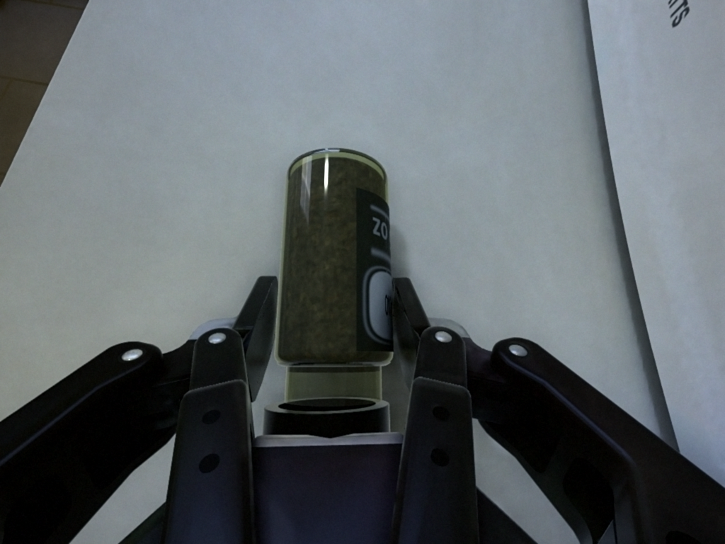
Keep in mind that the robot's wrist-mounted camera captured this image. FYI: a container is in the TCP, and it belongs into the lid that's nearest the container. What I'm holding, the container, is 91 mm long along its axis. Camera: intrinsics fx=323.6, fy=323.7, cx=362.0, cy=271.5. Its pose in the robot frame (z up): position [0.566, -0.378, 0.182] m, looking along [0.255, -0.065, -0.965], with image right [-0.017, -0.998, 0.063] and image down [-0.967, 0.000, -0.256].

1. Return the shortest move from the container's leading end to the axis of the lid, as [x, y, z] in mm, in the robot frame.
[0.0, 2.2, -1.6]

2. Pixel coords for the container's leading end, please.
(333, 399)

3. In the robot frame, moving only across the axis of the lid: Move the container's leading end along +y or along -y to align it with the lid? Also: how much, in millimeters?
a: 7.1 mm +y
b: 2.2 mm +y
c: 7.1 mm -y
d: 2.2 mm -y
b

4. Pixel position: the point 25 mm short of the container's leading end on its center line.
(335, 329)

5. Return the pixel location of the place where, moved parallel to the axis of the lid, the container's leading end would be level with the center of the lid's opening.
(333, 404)

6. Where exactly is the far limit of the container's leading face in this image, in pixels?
(333, 394)

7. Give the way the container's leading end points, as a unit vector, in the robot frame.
[-1.00, 0.01, 0.01]

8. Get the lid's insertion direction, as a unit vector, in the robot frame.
[-1.00, 0.00, 0.01]

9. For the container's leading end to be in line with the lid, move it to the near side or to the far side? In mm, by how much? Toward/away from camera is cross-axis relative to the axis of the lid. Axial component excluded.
Hard to tell from this view: somewhere between 0.0 mm and 12.0 mm to the far side. A closer look or another angle would help.

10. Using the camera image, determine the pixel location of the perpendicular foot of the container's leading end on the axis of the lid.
(327, 399)

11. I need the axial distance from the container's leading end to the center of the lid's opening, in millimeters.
1.5

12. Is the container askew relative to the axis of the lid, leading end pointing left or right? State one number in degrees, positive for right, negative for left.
-1

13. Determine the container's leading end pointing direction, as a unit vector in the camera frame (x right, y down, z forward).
[0.01, 0.96, -0.26]

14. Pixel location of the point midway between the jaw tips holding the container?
(335, 295)

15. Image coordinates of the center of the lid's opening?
(327, 403)
